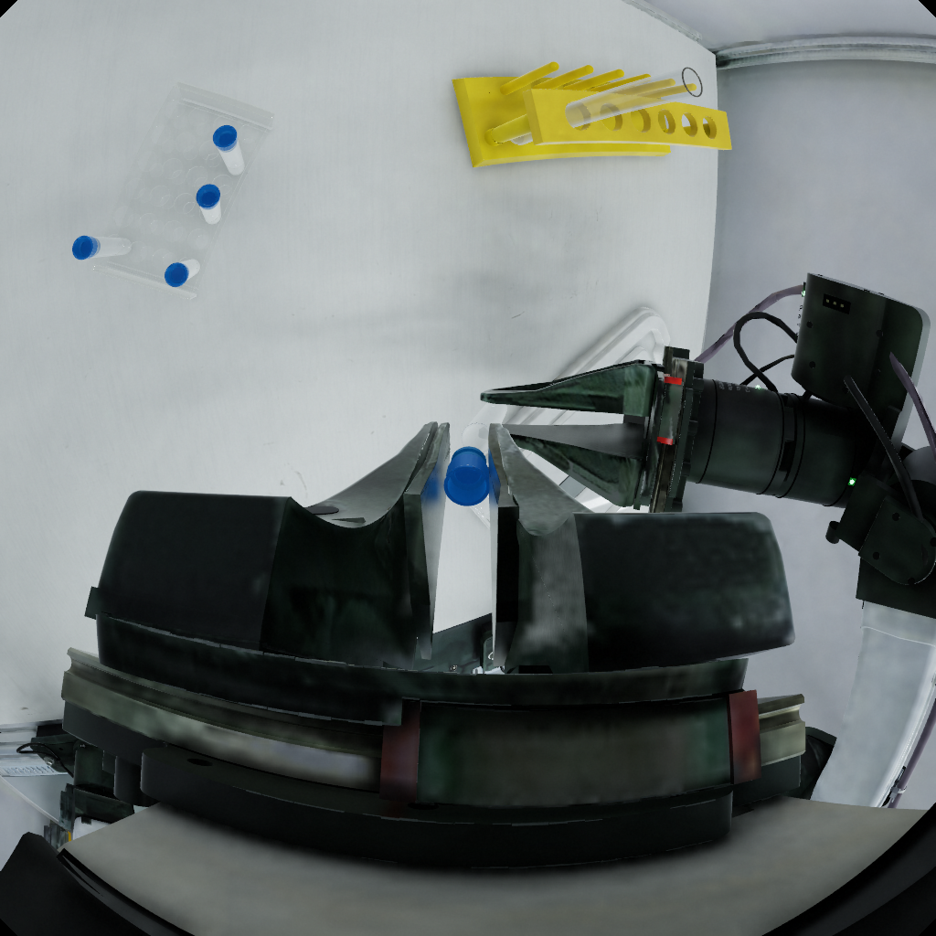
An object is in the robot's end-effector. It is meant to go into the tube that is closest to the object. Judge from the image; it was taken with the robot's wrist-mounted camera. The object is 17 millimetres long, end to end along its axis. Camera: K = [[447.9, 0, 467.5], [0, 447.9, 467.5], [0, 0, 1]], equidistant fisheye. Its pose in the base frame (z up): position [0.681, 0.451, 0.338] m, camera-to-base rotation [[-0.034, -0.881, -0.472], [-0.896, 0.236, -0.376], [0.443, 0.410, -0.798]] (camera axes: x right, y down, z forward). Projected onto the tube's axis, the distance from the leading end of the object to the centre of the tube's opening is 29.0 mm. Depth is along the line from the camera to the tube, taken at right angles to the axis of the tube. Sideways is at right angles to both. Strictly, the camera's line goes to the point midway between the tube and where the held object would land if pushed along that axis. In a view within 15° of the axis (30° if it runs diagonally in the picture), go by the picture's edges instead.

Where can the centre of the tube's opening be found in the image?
(477, 438)

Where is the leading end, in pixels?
(468, 460)

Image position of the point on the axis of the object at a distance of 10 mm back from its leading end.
(467, 475)

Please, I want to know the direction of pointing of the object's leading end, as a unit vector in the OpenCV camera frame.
[0.04, -0.45, 0.89]

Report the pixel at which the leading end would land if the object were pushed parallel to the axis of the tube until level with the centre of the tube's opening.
(481, 439)

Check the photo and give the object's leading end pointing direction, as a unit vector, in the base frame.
[-0.02, -0.47, -0.88]

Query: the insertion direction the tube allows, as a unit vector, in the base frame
[-0.20, -0.57, -0.80]

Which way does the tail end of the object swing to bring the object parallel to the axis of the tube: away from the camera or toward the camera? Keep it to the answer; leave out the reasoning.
Toward

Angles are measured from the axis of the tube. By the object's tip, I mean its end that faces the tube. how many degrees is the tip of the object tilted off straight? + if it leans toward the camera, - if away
+5°

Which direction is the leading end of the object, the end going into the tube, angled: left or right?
left

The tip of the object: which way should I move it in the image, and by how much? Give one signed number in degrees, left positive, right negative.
-11°
